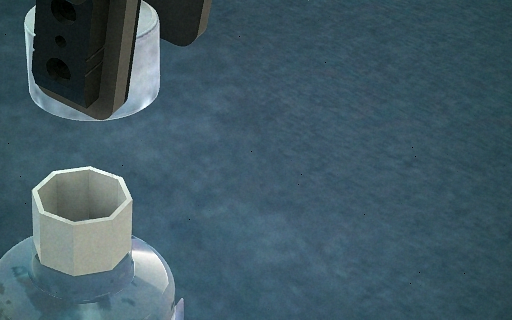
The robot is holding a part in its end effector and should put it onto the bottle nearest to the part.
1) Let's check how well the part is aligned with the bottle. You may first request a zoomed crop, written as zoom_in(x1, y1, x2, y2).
zoom_in(0, 30, 270, 300)
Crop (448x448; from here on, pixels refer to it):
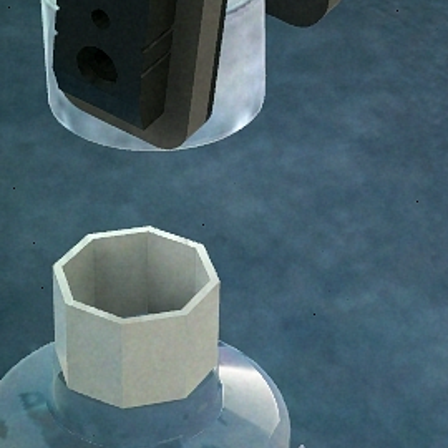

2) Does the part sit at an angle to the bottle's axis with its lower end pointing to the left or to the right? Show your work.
Lower end at (157, 102)
10 mm back along its center line: (155, 44)
If it were straight, that would be at (158, 46)
The difference has a component of 3.1 px to the left
At about 6.65 px/mm, that's 3.1 / 6.65 = 0.5 mm
Its upper end leans asin(0.5 / 10) = 3° that way, so its lower end points to the right
So: right

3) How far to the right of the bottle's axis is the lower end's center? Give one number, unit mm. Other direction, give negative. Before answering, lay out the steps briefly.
Lower end at (157, 102), bottle at (136, 272)
Gap along the axis ≈ 34.0 mm
Pushed straight on, it lands at (155, 277)
Its miss has a component of 18.6 px to the right
Scale that way ≈ 6.11 px/mm
Offset = 18.6 / 6.11 = 3.0 mm
So: 3.0

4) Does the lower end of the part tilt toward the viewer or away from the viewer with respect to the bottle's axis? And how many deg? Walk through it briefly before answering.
Lower end at (157, 102)
10 mm back along its center line: (155, 44)
If it were straight, that would be at (158, 46)
The difference has a component of 2.1 px away from the viewer
At about 3.3 px/mm, that's 2.1 / 3.3 = 0.6 mm
Its upper end leans asin(0.6 / 10) = 3° that way, so its lower end points toward the viewer
So: 3° toward

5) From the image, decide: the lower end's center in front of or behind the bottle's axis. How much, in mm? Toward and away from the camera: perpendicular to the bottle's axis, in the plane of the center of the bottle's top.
1.6 mm in front
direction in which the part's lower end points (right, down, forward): [-0.04, 0.85, 0.52]
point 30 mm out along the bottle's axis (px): (137, 118)
